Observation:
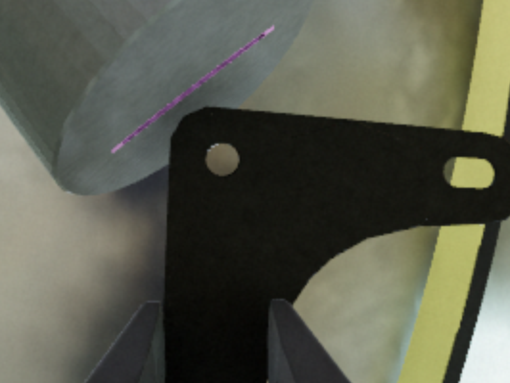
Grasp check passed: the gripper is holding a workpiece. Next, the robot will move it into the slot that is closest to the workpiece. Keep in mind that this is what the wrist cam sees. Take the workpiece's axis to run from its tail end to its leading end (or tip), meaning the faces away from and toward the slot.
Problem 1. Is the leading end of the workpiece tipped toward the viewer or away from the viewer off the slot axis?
toward
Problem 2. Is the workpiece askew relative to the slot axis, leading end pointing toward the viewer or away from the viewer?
toward
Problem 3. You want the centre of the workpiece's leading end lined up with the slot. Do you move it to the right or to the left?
right
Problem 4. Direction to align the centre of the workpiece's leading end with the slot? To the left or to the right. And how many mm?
5.8 mm right
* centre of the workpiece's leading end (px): [183, 116]
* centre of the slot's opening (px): [195, 85]
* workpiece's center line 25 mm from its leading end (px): [269, 211]
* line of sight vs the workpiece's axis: 78 deg
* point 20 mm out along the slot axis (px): [263, 160]
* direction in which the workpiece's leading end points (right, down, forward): [-0.66, -0.73, 0.17]
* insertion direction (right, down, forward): [-0.64, -0.72, 0.28]
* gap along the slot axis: 3.0 mm
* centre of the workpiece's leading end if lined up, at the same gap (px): [205, 96]
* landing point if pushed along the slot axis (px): [174, 105]
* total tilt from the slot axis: 7 deg
